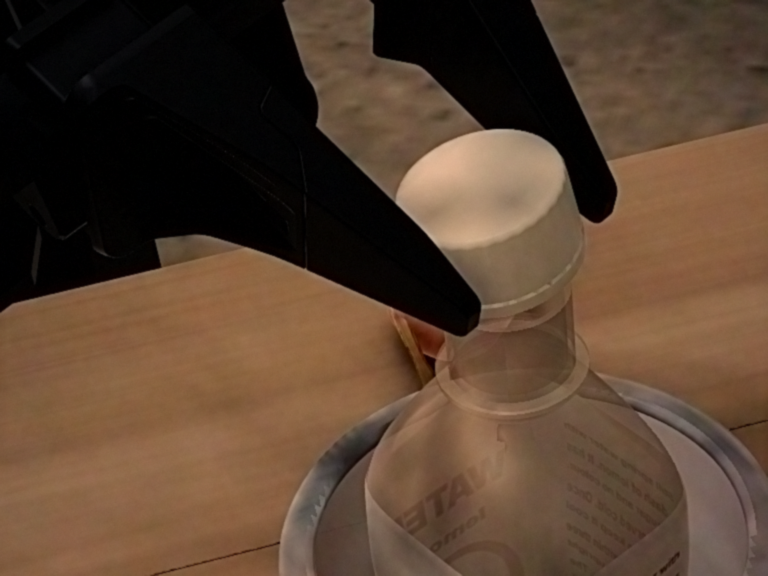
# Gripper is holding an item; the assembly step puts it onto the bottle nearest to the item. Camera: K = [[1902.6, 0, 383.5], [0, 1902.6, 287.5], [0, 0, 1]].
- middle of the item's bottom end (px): [502, 258]
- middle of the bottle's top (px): [505, 288]
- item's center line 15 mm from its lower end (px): [483, 199]
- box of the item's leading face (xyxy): [419, 200, 587, 320]
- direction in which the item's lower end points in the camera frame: [0.28, 0.71, 0.65]
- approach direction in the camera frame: [0.11, 0.77, 0.62]
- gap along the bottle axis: 4.3 mm
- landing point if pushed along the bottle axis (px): [504, 276]
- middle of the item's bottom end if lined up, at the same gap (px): [503, 270]
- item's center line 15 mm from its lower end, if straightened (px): [496, 194]
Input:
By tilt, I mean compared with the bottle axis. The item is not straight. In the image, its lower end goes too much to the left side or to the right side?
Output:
right
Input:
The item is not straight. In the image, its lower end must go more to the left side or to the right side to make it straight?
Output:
left
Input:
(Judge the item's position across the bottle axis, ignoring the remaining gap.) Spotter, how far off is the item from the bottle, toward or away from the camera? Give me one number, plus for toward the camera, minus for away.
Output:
-3.7 mm
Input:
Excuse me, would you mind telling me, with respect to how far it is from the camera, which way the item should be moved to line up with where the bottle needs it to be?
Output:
Nearer the camera
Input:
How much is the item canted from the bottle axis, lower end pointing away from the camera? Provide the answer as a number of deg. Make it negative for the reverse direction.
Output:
3
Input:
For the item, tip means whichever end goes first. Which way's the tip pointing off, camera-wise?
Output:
Away from the camera.
